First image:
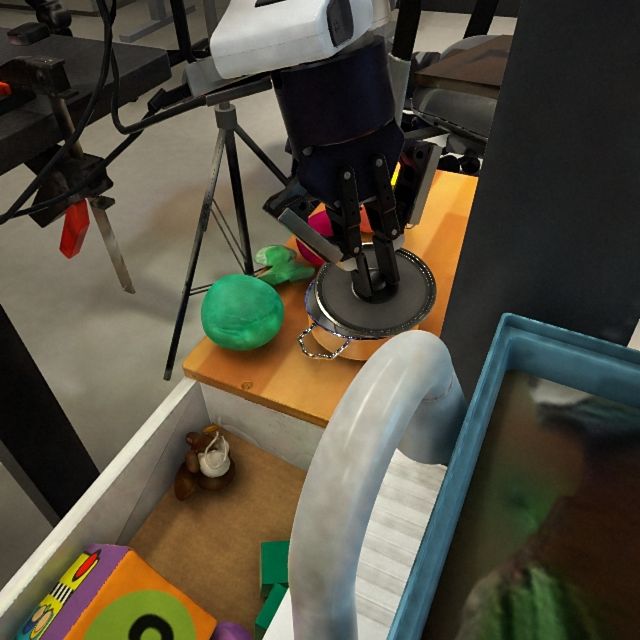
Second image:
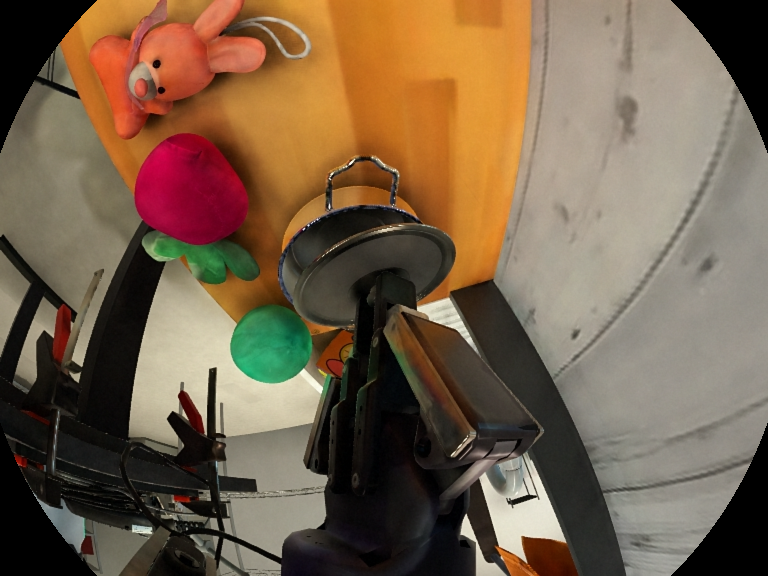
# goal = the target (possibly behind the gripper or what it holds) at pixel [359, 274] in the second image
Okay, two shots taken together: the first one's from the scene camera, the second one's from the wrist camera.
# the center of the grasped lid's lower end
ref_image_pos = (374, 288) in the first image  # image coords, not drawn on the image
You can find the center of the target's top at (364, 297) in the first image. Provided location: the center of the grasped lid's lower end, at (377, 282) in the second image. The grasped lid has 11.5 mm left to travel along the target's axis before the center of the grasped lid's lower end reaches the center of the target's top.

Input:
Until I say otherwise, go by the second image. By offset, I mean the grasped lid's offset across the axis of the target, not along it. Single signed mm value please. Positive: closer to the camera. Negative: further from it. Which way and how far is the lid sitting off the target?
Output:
1.5
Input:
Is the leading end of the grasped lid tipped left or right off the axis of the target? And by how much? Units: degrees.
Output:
Left, 4.0 deg
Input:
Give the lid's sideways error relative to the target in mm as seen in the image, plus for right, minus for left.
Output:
+8.5 mm
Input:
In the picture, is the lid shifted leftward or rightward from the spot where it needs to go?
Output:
It's shifted rightward.
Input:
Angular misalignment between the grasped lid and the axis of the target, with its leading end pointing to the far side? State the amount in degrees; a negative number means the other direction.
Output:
-10.0
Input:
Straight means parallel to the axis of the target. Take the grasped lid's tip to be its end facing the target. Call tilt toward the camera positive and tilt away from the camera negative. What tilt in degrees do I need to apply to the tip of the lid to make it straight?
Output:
-10.0°
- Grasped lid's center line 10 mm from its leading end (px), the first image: (375, 280)
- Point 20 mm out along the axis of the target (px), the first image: (364, 278)
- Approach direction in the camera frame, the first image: [0.03, 0.73, 0.68]
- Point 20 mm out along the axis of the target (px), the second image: (366, 299)
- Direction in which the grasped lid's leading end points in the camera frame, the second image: [-0.33, -0.82, 0.46]
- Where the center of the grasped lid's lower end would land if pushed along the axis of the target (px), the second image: (372, 268)
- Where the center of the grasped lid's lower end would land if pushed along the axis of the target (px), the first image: (374, 299)
